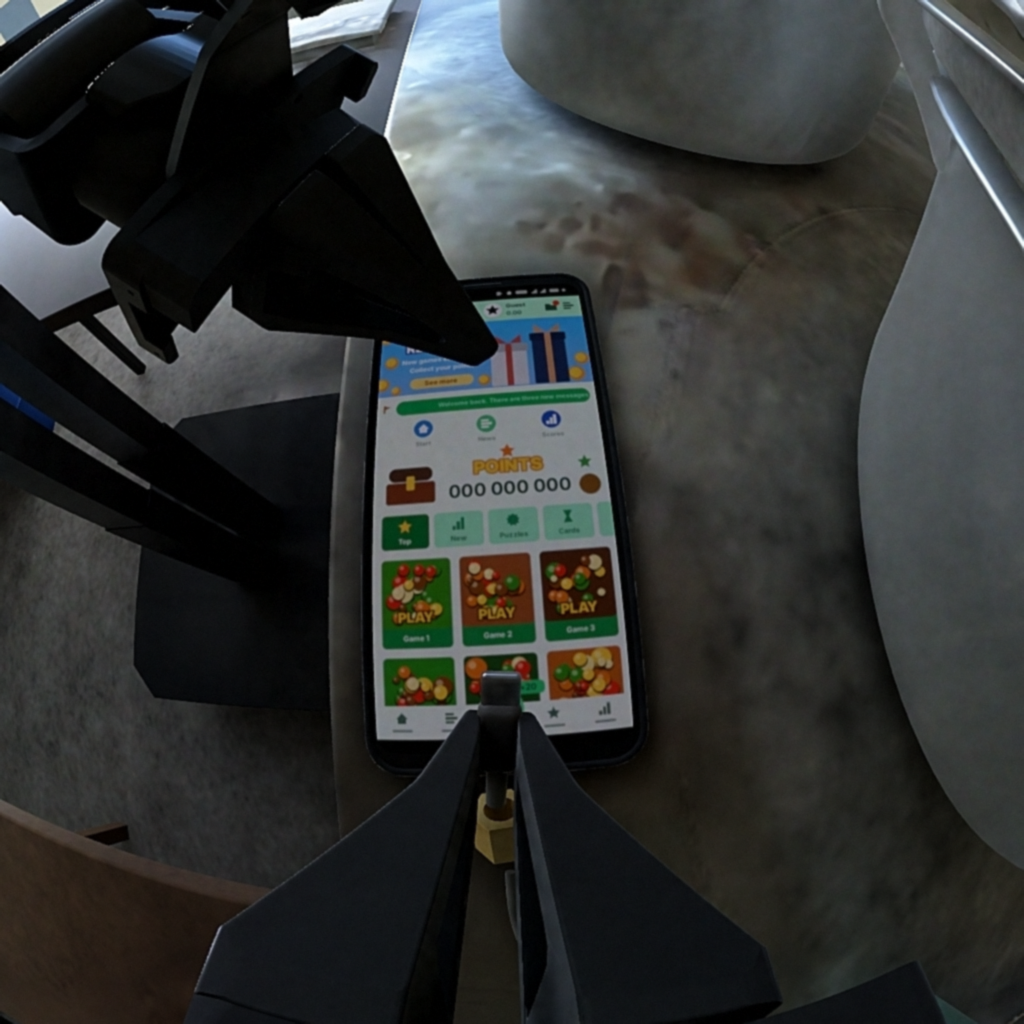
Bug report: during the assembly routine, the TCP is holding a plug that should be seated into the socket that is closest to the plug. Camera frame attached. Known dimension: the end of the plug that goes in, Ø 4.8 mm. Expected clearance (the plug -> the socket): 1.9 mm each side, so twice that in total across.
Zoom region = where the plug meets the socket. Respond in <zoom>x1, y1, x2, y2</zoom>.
<zoom>390, 700, 570, 880</zoom>
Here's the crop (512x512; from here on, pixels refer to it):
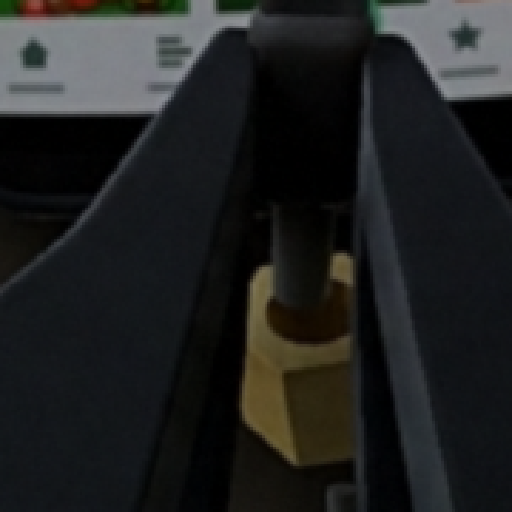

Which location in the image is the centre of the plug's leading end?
(300, 289)

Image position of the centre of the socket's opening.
(314, 310)

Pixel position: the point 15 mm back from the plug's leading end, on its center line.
(306, 158)

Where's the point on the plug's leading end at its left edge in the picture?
(271, 290)

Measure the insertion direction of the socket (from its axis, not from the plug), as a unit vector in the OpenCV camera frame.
[0.08, 0.97, 0.23]

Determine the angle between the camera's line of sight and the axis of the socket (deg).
43°

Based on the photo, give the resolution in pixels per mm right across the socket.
11.6

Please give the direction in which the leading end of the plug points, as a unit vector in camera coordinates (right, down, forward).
[-0.05, 0.97, 0.24]

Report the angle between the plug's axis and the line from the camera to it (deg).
44°

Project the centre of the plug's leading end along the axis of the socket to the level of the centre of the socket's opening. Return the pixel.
(307, 333)

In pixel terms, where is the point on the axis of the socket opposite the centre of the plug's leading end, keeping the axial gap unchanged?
(308, 265)

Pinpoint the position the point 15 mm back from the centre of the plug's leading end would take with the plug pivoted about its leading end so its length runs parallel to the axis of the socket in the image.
(282, 158)

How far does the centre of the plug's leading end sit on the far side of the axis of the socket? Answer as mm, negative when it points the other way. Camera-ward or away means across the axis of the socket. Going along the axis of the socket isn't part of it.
-2.7

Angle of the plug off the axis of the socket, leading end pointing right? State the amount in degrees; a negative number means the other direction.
-7

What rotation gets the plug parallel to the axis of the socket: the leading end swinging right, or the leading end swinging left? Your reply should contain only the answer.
right
